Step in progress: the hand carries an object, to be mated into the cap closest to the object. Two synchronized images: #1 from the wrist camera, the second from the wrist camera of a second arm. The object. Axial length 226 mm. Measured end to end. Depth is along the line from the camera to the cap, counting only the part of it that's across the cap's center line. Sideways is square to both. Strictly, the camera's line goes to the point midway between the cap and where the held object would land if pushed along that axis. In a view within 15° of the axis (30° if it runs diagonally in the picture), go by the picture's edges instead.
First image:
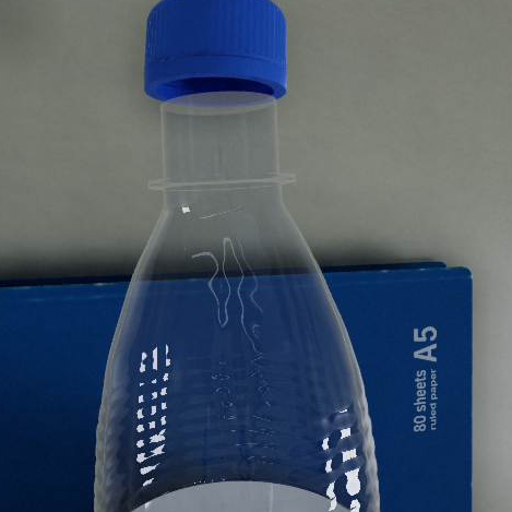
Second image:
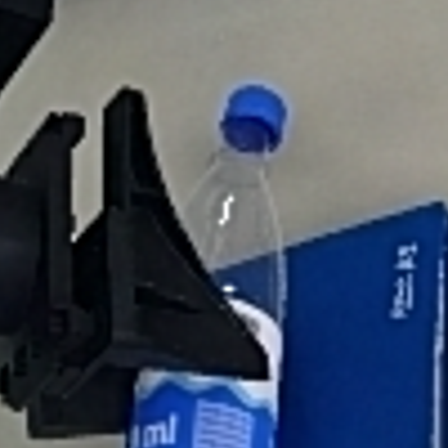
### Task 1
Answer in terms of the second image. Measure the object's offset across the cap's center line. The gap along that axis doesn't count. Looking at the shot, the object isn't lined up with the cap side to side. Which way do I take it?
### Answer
Right
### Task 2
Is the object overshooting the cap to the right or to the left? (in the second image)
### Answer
left
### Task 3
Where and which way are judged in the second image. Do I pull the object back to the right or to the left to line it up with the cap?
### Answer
right
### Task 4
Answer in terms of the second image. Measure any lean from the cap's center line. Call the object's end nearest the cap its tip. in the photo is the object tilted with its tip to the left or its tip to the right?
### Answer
left
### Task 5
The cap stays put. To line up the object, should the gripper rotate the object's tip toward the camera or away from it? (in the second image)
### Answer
Rotate the tip 3° toward the camera.
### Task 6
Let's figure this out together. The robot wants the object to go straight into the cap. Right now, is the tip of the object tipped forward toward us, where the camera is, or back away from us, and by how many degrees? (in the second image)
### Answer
Back away from us, 3 degrees.
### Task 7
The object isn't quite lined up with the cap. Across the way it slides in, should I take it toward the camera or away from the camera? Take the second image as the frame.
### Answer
away
